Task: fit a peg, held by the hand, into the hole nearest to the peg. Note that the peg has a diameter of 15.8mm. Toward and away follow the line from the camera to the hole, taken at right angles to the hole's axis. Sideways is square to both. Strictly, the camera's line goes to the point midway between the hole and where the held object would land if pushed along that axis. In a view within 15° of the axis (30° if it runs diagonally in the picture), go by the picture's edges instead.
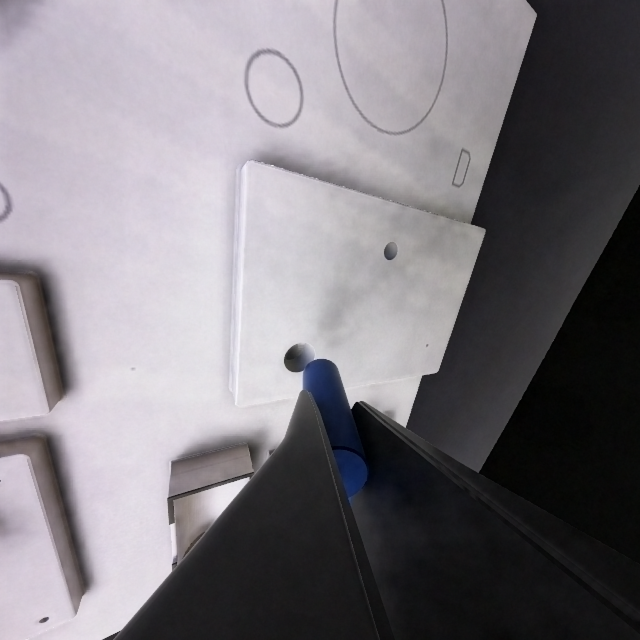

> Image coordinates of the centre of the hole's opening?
[300, 357]
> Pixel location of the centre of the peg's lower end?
[320, 375]
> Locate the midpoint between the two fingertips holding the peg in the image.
[327, 404]
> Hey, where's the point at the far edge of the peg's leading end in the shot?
[330, 388]
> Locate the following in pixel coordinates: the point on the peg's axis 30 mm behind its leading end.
[327, 421]
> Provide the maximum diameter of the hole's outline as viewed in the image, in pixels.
33 px
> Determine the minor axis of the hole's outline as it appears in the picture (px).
26 px
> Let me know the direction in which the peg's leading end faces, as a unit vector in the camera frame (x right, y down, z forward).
[-0.07, -0.25, 0.97]
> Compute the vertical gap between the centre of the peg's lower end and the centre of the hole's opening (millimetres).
22 mm
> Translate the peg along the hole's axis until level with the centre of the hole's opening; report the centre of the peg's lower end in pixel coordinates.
[301, 351]
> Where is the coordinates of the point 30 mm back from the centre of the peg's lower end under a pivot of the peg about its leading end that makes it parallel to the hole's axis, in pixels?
[361, 424]
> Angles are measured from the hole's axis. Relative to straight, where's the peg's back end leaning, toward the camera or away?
It's leaning toward the camera.
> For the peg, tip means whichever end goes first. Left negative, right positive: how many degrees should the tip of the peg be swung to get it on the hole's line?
-15°
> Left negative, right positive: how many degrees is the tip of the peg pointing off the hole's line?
15°
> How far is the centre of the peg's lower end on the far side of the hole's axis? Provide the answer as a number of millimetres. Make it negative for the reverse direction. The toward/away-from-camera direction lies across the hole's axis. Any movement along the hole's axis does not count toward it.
-2
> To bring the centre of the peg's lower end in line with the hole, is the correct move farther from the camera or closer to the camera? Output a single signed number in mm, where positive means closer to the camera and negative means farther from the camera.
-2
